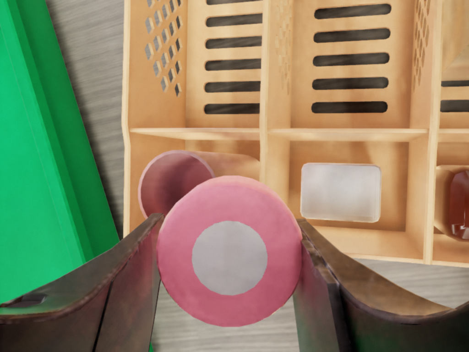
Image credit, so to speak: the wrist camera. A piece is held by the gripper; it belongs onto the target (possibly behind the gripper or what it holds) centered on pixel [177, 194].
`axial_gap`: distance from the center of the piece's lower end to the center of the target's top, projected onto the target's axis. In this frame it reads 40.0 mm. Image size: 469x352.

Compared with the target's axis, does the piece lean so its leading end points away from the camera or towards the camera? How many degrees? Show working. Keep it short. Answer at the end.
Leading end at (232, 238)
20 mm back along its center line: (230, 253)
If it were straight, that would be at (213, 250)
The difference has a component of 14.5 px towards the camera
At about 3.12 px/mm, that's 14.5 / 3.12 = 4.6 mm
Its back end leans asin(4.6 / 20) = 13° that way, so its leading end points away from the camera
Answer: 13° away
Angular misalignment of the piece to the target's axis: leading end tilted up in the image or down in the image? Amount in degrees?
7° up
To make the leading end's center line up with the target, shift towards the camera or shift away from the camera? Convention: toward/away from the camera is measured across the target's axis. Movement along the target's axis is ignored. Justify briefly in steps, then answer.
Leading end at (232, 238), target at (177, 194)
Gap along the axis ≈ 40.0 mm
Pushed straight on, it lands at (258, 222)
Its miss has a component of 68.1 px towards the camera
Scale that way ≈ 2.08 px/mm
Offset = 68.1 / 2.08 = 32.7 mm
Answer: Away
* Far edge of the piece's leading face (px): (172, 259)
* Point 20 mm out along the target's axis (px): (157, 197)
